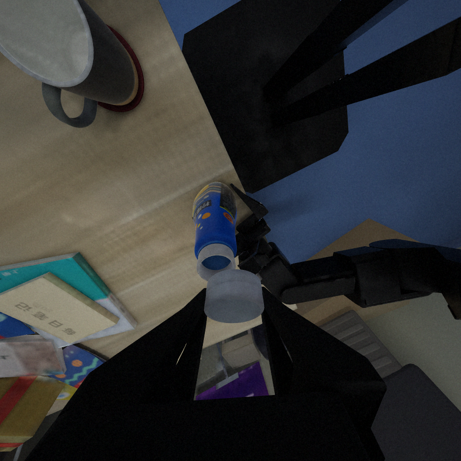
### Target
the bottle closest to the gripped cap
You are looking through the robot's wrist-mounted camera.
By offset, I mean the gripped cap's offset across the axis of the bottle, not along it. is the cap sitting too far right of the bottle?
yes
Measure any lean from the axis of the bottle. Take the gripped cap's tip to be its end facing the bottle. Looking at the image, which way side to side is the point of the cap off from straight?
Right
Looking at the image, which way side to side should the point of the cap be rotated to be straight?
Left
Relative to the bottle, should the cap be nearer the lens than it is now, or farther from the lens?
Farther
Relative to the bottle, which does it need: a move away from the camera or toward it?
away
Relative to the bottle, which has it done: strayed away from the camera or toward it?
toward
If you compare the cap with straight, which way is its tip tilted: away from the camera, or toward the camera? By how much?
Toward the camera, 11 degrees
